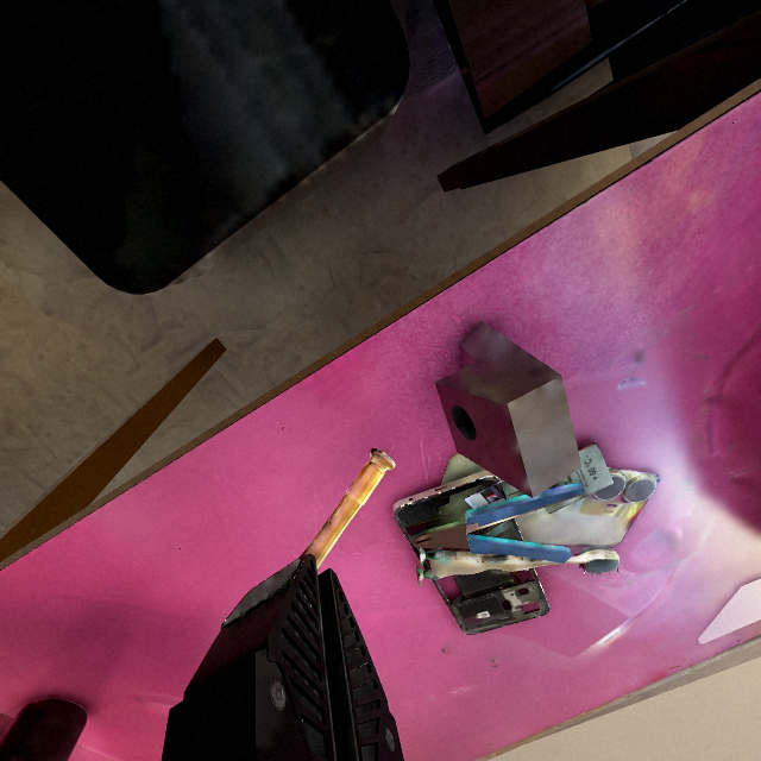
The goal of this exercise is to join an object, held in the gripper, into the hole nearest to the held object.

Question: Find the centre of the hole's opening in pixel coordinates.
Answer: [463, 422]
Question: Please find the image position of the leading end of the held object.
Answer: [384, 455]
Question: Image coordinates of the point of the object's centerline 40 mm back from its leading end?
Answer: [328, 534]
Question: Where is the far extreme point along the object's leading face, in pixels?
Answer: [381, 458]
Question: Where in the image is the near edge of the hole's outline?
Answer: [471, 419]
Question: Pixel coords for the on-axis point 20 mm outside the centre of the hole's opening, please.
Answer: [425, 442]
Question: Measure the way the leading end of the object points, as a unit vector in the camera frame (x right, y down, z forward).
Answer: [0.56, -0.70, 0.43]
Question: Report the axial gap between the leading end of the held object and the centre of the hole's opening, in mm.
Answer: 36.4 mm
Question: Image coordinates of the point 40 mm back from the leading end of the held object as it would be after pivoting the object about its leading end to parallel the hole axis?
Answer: [301, 498]
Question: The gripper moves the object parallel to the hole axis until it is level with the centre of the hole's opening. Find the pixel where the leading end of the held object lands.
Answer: [451, 421]
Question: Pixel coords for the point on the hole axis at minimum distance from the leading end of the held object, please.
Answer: [392, 460]
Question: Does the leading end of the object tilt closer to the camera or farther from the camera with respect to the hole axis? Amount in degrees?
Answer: Farther, 8°
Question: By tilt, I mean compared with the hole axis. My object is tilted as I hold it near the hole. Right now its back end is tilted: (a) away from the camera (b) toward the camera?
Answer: b
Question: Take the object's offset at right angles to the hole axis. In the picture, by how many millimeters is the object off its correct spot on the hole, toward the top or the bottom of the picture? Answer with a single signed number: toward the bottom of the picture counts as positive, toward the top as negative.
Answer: -3.1 mm
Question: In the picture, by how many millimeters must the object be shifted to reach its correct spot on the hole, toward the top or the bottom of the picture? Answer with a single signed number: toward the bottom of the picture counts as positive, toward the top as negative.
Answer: +3.1 mm
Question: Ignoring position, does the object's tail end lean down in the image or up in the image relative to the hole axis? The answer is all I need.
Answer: Down
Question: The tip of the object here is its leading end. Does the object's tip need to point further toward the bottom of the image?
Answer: Yes
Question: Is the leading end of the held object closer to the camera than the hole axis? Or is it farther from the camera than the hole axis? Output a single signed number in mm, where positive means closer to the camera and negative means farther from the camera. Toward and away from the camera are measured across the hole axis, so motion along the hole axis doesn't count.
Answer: -11.8
